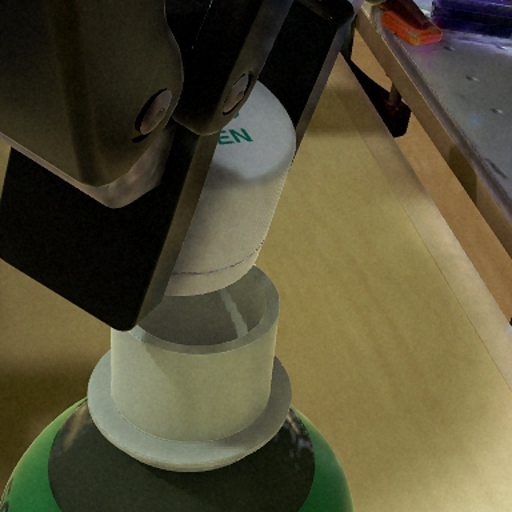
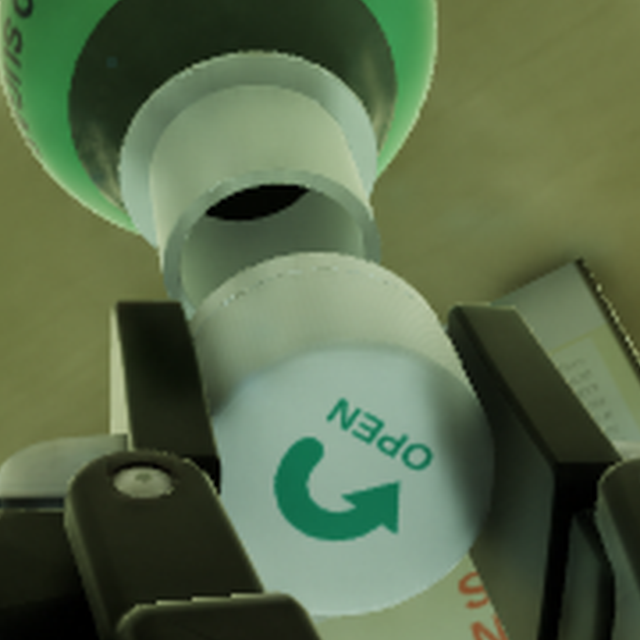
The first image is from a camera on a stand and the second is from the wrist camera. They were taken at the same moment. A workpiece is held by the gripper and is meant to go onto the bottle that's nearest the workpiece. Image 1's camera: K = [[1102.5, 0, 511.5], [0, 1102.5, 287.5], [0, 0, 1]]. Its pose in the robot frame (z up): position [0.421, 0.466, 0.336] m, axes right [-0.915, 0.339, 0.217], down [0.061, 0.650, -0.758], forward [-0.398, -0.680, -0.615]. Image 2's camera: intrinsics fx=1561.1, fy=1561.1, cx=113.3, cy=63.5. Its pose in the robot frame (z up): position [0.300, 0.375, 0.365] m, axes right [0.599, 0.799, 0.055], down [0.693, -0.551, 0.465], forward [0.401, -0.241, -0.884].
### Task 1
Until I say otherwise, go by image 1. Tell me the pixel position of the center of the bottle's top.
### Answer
(197, 297)
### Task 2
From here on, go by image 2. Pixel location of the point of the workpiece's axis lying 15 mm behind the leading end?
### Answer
(334, 454)
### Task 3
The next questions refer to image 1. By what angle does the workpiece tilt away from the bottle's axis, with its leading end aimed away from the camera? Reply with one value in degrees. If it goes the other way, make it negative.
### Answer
5
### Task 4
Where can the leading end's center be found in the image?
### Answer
(156, 218)
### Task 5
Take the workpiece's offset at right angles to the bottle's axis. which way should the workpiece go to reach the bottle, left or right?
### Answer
right
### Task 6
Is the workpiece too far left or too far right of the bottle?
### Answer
left
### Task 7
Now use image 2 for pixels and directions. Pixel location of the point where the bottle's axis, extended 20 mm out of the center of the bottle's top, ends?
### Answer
(300, 375)
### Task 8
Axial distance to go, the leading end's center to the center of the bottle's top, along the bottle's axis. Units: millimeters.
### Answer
14.3 mm
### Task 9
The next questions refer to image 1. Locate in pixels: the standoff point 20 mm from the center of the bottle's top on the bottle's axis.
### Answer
(203, 193)
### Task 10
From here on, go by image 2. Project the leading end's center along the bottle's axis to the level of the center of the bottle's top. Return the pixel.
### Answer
(289, 304)
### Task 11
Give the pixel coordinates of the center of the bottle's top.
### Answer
(272, 262)
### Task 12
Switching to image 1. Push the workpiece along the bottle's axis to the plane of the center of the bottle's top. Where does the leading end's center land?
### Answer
(154, 292)
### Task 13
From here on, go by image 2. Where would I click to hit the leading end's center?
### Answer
(309, 384)
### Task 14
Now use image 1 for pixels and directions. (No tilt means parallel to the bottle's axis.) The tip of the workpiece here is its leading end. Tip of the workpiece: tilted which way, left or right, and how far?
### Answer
12° to the left
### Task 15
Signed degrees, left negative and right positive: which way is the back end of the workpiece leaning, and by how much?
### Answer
+12°
